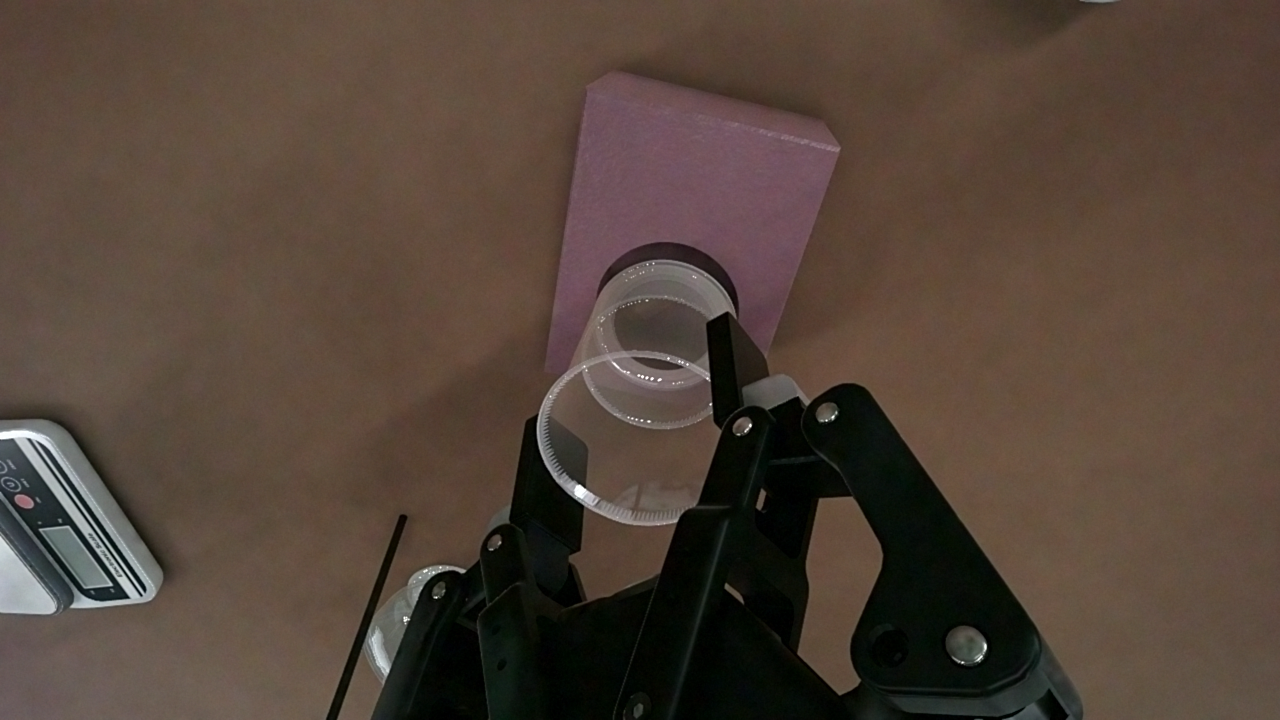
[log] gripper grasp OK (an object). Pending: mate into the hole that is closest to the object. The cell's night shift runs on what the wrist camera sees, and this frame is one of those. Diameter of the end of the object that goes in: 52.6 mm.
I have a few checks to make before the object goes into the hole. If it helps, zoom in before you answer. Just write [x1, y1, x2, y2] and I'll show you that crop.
[540, 170, 860, 490]
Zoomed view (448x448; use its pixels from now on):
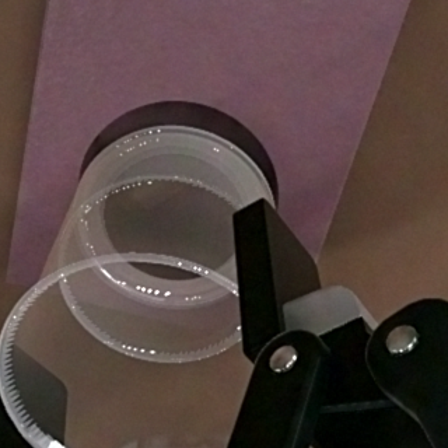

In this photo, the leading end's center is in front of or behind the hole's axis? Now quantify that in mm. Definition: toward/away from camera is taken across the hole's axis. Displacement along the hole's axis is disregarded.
3.0 mm behind

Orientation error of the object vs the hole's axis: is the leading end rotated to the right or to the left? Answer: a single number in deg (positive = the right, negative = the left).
-1

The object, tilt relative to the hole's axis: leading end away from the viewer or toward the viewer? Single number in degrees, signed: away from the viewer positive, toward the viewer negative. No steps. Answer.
-1

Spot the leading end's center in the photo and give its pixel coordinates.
(174, 216)

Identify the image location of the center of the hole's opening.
(176, 197)

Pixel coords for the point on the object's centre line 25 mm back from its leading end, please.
(165, 264)

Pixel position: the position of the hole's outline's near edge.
(198, 103)

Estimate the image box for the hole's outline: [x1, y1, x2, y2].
[78, 100, 278, 283]

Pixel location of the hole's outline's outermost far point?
(157, 281)

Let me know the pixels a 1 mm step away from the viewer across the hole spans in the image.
3.4

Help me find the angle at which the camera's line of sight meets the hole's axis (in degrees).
26

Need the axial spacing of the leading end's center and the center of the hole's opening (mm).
5.2

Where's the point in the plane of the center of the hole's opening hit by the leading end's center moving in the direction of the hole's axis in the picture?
(176, 207)

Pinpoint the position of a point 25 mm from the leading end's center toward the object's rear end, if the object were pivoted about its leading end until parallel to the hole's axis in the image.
(164, 263)

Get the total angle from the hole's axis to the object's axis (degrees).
1
